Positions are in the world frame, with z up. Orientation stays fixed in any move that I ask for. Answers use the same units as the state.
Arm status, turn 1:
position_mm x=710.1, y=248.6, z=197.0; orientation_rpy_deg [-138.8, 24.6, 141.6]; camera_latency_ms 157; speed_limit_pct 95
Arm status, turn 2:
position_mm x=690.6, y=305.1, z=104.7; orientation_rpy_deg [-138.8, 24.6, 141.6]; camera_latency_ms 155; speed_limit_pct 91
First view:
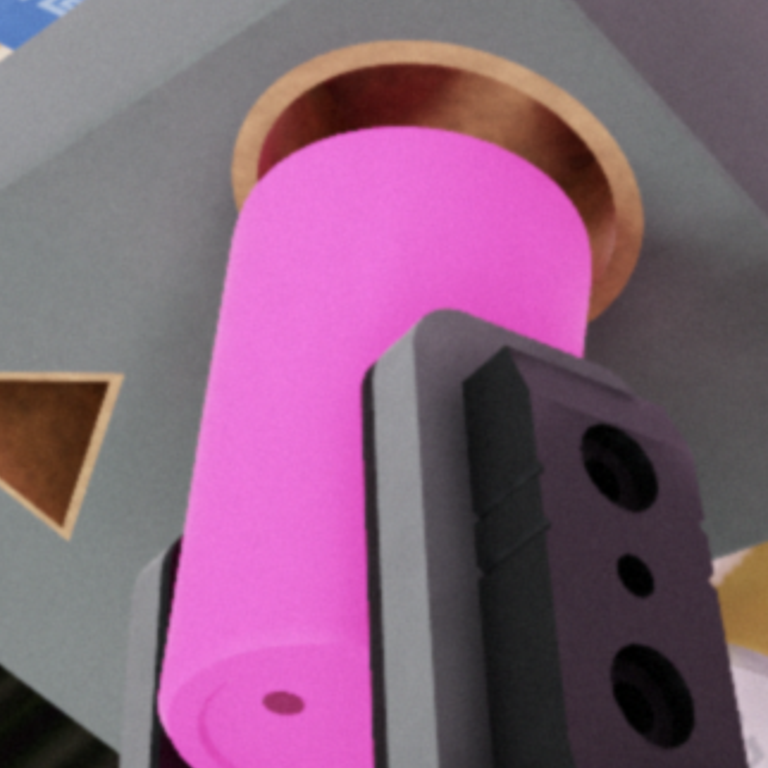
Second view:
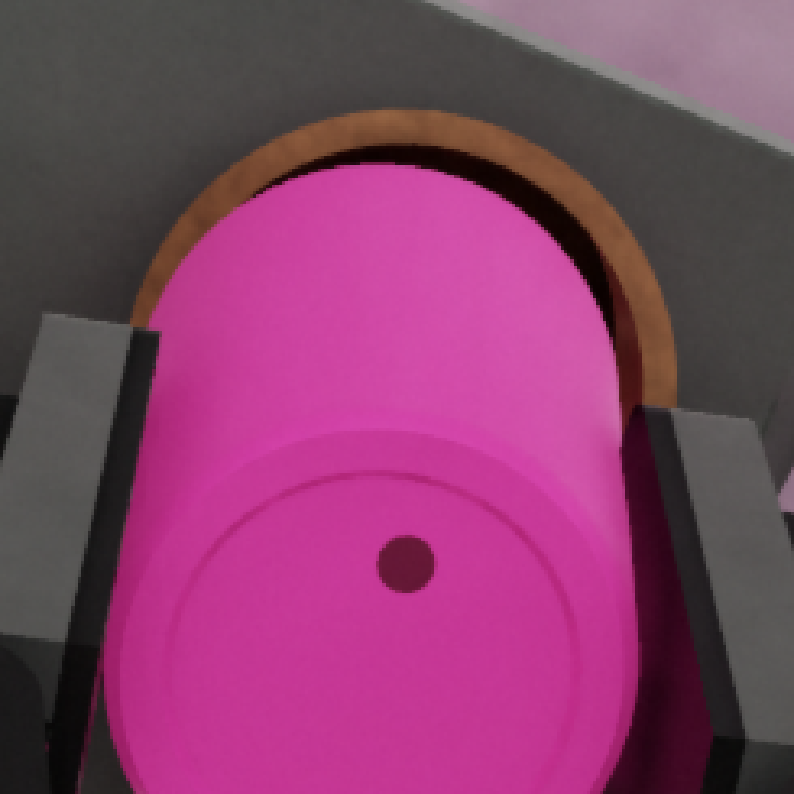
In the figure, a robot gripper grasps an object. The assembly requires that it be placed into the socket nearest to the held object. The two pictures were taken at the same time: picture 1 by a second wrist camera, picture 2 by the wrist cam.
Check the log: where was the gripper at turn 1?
x=710.1, y=248.6, z=197.0
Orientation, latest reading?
[-138.8, 24.6, 141.6]
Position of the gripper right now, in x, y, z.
x=690.6, y=305.1, z=104.7
